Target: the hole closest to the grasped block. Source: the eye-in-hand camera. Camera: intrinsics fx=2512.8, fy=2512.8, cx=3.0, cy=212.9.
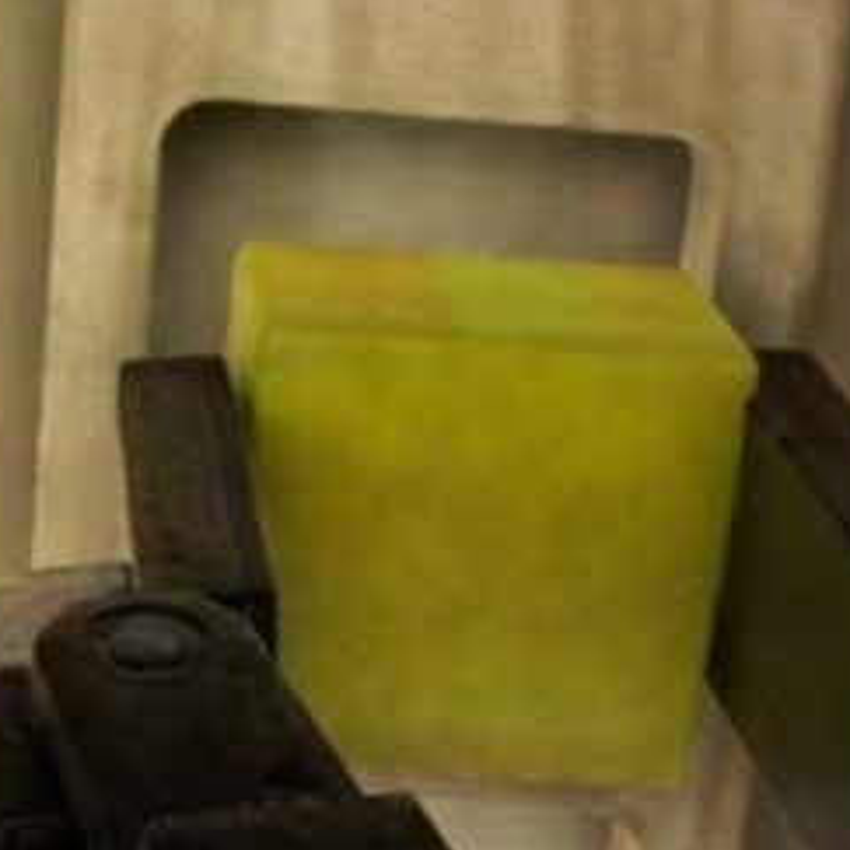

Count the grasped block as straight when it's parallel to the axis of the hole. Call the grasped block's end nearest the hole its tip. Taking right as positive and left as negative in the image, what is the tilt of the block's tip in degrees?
-2.3°

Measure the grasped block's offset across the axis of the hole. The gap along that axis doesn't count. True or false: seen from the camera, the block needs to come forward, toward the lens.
True

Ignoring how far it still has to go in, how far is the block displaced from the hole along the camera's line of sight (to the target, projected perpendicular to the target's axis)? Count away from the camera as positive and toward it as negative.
+4 mm

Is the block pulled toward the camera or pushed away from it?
pushed

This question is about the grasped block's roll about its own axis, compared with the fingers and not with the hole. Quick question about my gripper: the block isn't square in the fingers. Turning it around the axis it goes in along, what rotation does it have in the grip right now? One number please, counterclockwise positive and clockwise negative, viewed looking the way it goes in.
-5.2°

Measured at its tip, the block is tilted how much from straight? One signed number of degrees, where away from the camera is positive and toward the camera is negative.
-8.8°
